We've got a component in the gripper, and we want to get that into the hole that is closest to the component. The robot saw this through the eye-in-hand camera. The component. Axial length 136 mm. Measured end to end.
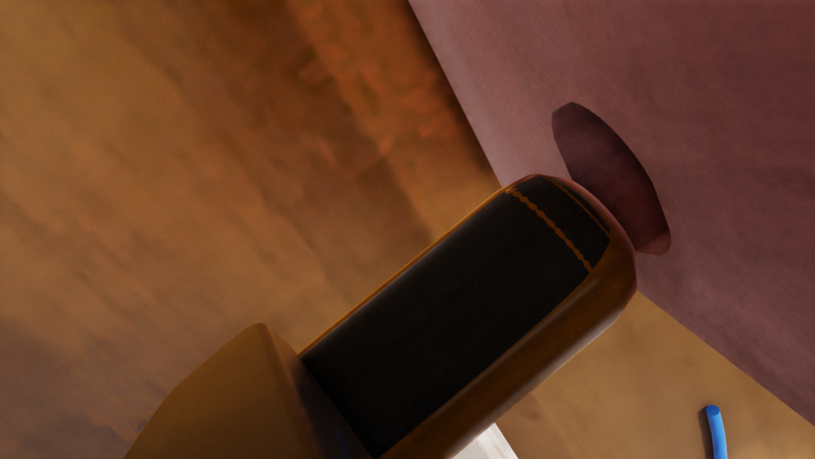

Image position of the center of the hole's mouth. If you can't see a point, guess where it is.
[605, 181]
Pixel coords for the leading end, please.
[599, 215]
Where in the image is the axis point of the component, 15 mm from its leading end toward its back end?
[475, 318]
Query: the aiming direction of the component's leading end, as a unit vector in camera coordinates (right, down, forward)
[0.77, -0.63, 0.02]
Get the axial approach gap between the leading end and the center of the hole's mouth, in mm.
3 mm
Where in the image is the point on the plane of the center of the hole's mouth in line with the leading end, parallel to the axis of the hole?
[630, 196]
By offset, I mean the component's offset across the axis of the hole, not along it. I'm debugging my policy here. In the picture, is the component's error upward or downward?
Downward
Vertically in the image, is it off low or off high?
Low
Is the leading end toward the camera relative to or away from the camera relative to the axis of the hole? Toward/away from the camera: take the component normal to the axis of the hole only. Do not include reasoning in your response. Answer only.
Toward
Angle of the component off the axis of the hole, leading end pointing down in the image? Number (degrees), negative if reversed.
-7
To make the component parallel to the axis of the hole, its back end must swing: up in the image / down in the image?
Up
